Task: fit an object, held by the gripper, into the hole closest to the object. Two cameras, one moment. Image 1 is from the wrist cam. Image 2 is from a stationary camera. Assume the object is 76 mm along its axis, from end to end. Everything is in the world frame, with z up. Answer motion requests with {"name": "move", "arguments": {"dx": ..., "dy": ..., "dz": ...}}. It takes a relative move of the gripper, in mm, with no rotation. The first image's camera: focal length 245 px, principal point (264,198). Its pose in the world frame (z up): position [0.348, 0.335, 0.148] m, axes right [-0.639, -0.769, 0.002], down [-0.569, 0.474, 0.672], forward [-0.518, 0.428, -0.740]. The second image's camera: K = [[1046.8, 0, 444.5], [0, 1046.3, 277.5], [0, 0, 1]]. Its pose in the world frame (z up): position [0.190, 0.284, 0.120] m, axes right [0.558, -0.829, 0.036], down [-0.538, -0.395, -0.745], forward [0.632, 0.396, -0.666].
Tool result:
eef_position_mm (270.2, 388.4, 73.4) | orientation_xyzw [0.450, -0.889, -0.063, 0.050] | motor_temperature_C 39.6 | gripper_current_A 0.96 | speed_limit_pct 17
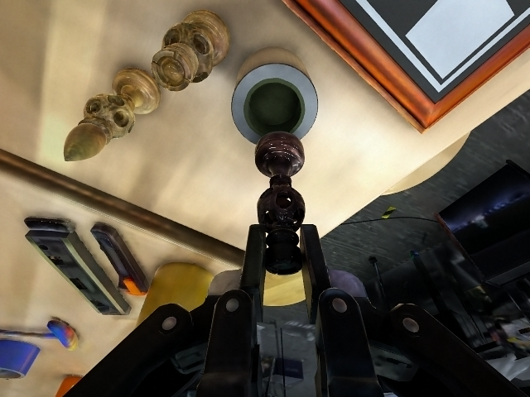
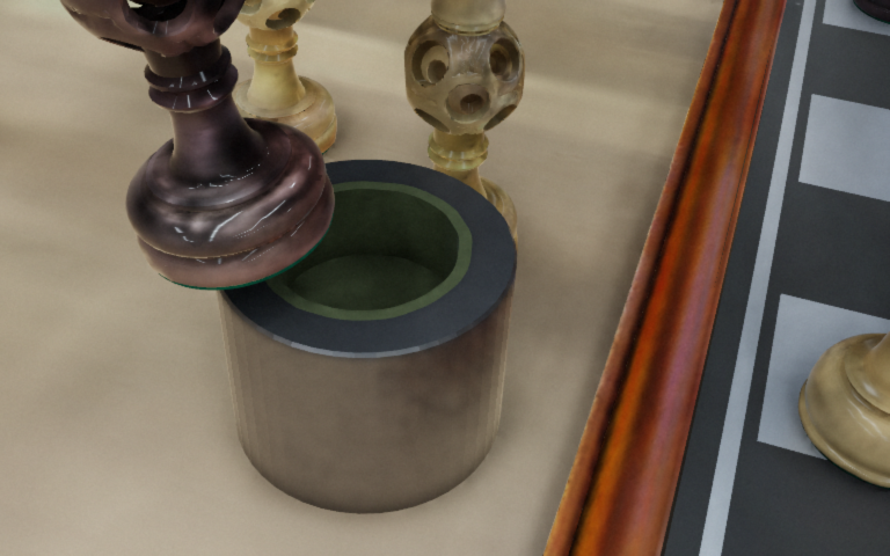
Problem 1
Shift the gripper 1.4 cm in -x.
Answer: {"name": "move", "arguments": {"dx": -14.0, "dy": 0.0, "dz": 0.0}}

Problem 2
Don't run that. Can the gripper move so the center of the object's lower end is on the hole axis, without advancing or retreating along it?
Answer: {"name": "move", "arguments": {"dx": 18.0, "dy": -10.8, "dz": 0.0}}
